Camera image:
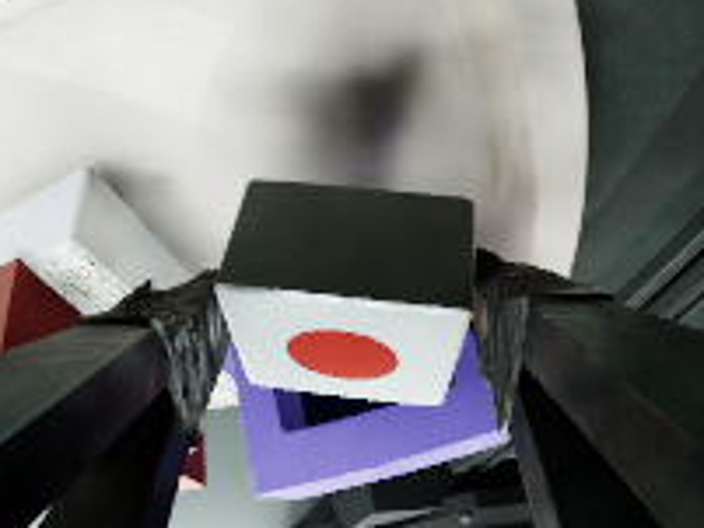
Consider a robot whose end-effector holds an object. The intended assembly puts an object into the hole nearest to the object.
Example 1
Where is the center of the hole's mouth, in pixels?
x=355, y=364
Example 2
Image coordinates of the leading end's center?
x=351, y=351
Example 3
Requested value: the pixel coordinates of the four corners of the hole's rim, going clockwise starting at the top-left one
x=263, y=342, x=426, y=292, x=455, y=385, x=282, y=435
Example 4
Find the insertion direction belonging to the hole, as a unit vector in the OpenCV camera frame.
[0.27, 0.45, 0.85]
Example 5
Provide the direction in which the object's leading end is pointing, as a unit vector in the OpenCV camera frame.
[0.07, 0.65, 0.76]
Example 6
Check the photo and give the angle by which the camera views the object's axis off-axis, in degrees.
27.0°
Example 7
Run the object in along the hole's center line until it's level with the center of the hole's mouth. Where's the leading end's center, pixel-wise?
x=364, y=364
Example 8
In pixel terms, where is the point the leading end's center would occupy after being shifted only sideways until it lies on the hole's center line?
x=342, y=351
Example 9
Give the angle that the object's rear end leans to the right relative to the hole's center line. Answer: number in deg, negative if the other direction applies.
10.9
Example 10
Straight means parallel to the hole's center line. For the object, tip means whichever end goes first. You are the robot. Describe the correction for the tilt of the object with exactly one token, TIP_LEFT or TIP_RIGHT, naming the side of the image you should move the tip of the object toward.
TIP_RIGHT
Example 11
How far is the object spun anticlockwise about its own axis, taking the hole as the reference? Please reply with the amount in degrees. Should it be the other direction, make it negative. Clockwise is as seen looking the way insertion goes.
-20.4
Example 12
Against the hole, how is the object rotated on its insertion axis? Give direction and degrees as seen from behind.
Clockwise 20.4°
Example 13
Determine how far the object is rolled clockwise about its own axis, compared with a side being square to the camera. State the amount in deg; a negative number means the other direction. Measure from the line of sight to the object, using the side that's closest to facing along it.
11.1
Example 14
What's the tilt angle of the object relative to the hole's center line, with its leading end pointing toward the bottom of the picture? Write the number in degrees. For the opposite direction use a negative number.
13.0
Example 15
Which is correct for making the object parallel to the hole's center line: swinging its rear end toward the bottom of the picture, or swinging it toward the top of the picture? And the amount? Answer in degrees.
down, 13.0°
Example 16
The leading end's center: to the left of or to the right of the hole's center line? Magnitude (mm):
right, 1.9 mm
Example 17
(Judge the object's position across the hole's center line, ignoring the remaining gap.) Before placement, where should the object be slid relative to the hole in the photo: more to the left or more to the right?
It should be slid more to the left.
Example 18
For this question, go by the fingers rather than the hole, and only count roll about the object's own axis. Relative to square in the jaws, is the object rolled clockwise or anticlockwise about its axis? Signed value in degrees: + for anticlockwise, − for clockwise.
-8.3
